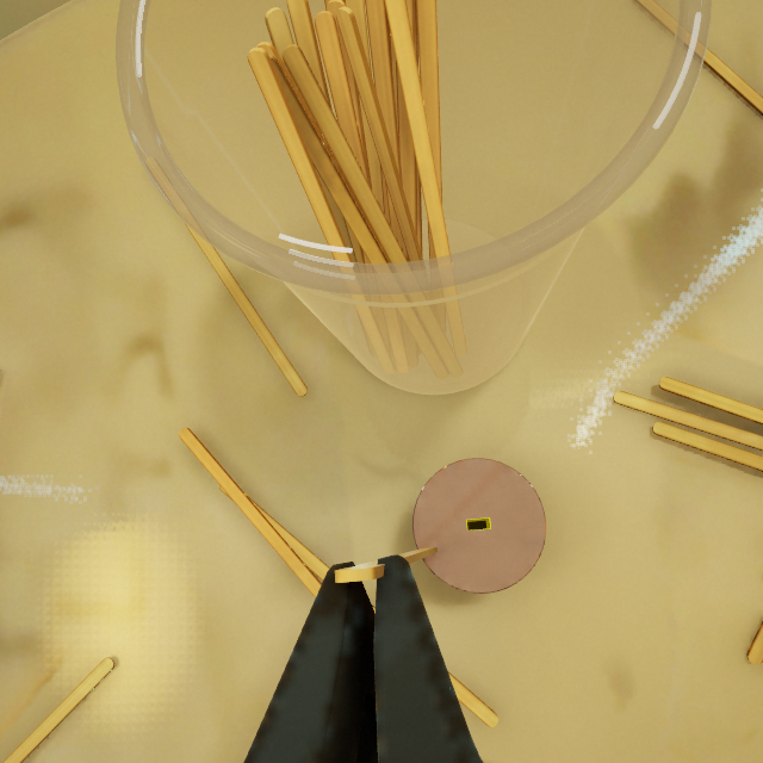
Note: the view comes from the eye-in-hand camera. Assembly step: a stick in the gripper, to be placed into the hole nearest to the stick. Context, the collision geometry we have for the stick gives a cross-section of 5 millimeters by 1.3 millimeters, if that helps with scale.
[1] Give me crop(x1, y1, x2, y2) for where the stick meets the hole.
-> crop(360, 450, 530, 620)
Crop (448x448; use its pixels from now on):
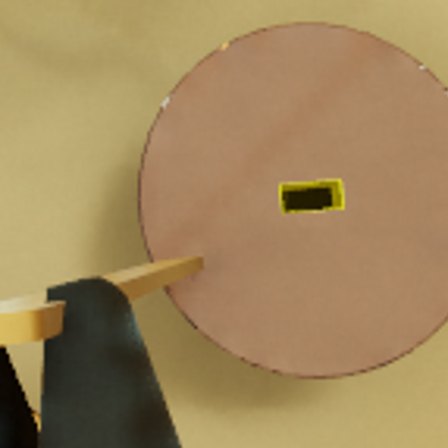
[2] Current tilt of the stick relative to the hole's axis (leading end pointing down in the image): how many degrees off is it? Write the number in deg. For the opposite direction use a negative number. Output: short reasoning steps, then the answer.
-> Leading end at (183, 264)
50 mm back along its center line: (146, 276)
If it were straight, that would be at (154, 276)
The difference has a component of 0.2 px up in the image
At about 11.71 px/mm, that's 0.2 / 11.71 = 0.0 mm
Its tail end leans asin(0.0 / 50) = 0° that way
=> 0
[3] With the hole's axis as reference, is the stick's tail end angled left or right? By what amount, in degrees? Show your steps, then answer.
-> Leading end at (183, 264)
50 mm back along its center line: (146, 276)
If it were straight, that would be at (154, 276)
The difference has a component of 7.5 px left
At about 11.33 px/mm, that's 7.5 / 11.33 = 0.7 mm
Its tail end leans asin(0.7 / 50) = 1° that way, so its leading end points right
=> left, 1 degree
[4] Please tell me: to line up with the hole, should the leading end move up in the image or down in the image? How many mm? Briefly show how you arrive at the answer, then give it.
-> Leading end at (183, 264), hole at (311, 196)
Gap along the axis ≈ 1.4 mm
Pushed straight in, it lands at (183, 263)
Its miss has a component of 67.3 px down in the image
Scale that way ≈ 8.81 px/mm
Offset = 67.3 / 8.81 = 7.6 mm
=> up, 7.6 mm
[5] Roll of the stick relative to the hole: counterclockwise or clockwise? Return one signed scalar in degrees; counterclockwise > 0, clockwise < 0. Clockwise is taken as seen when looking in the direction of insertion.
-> 1
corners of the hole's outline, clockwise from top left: (280, 185), (339, 180), (342, 207), (283, 212)
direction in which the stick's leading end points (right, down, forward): [0.13, 0.22, 0.97]
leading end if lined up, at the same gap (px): (311, 196)
